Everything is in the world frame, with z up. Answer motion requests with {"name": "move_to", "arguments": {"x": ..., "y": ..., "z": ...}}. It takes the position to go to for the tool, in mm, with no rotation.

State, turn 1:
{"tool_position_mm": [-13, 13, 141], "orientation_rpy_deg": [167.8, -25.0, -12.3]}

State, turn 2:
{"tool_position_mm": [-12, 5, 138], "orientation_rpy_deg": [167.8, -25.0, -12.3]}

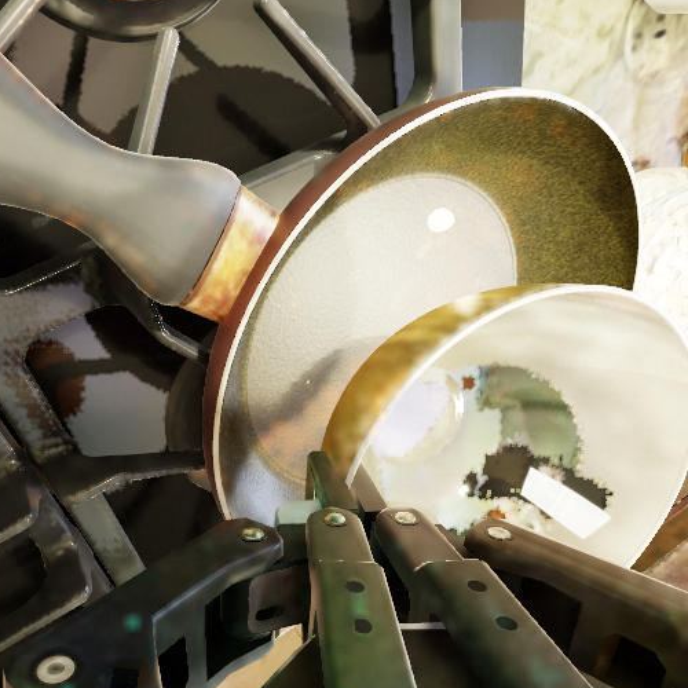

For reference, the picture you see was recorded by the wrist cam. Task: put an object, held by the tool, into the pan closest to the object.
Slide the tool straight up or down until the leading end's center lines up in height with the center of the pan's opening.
{"name": "move_to", "arguments": {"x": -12, "y": 5, "z": 133}}
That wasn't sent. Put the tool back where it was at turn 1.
{"name": "move_to", "arguments": {"x": -13, "y": 13, "z": 141}}
